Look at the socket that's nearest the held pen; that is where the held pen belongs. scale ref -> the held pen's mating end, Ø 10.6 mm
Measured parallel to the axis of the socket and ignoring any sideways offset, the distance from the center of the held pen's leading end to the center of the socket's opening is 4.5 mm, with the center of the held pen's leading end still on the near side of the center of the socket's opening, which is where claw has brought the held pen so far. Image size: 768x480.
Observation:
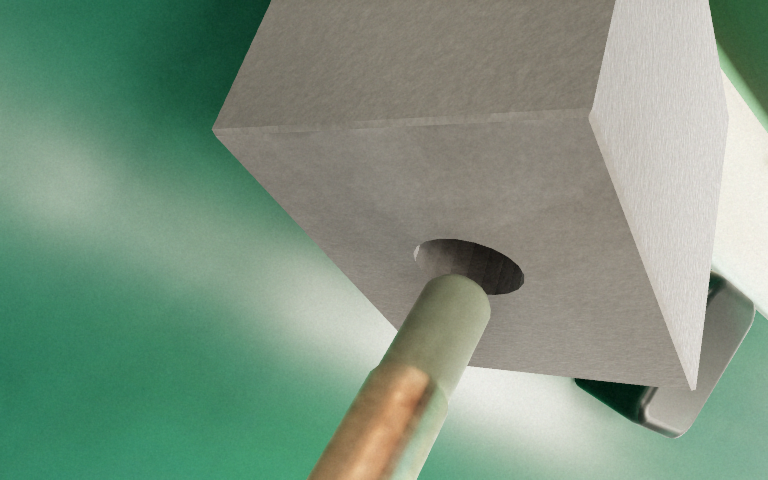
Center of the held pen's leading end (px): (459, 297)
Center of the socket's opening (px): (468, 268)
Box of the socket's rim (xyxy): [413, 238, 524, 294]
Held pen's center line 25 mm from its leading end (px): (383, 438)
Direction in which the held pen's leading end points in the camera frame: [0.41, -0.60, 0.68]
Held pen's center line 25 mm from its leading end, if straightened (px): (410, 477)
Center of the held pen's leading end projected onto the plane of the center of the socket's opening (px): (467, 268)
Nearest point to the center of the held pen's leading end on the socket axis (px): (460, 296)
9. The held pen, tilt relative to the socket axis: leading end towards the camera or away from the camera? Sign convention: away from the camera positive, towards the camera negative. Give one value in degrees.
19
